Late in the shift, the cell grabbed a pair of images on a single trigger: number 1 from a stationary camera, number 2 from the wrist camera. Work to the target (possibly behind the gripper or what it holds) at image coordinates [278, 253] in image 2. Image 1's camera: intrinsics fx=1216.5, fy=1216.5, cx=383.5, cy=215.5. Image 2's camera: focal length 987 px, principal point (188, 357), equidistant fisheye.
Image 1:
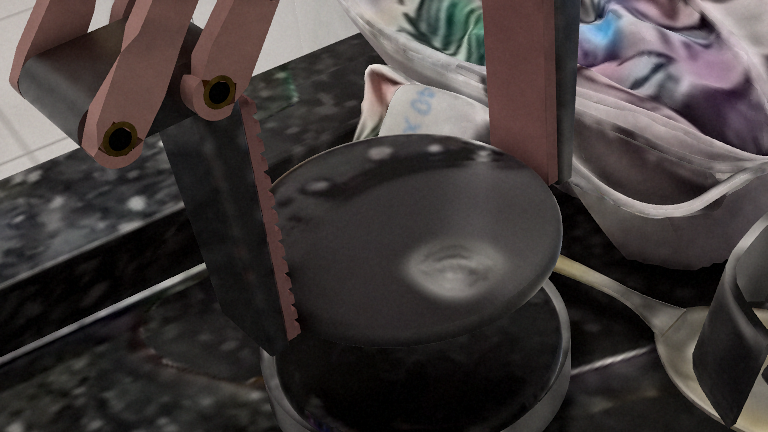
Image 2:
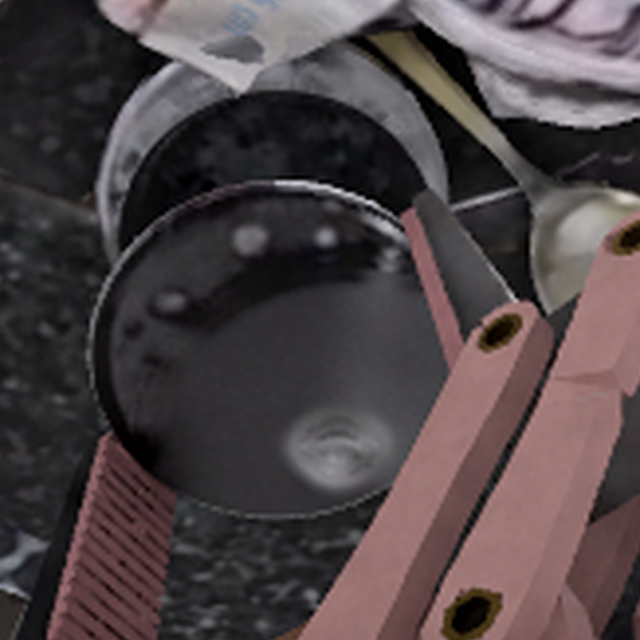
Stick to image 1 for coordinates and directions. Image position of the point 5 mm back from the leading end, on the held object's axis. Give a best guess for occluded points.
(399, 219)
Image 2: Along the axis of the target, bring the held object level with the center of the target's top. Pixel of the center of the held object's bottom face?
(278, 279)
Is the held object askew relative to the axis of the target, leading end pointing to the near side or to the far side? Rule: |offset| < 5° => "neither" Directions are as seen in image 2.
neither
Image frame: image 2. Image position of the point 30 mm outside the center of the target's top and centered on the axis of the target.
(278, 318)
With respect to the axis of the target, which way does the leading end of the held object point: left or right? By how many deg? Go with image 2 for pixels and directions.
Left, 1°
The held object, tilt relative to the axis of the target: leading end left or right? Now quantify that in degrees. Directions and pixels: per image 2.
Left, 1°
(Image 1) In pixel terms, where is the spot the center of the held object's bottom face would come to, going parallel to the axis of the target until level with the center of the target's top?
(415, 348)
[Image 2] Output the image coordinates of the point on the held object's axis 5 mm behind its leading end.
(278, 372)
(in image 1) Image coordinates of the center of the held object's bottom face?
(401, 237)
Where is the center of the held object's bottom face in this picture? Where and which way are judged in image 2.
(278, 359)
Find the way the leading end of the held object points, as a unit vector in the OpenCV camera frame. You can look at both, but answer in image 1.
[0.09, 0.78, 0.61]
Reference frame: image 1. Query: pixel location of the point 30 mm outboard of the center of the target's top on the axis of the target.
(403, 234)
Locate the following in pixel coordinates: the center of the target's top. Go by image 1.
(415, 330)
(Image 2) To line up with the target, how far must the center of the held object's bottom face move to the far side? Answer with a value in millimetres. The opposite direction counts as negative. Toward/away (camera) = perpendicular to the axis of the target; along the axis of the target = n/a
-6
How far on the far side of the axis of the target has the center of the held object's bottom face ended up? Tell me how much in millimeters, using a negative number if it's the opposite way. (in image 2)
6
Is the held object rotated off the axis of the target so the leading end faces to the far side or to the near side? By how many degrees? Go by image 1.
Near side, 1°
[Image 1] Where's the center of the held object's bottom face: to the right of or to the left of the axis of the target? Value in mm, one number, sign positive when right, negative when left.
-1
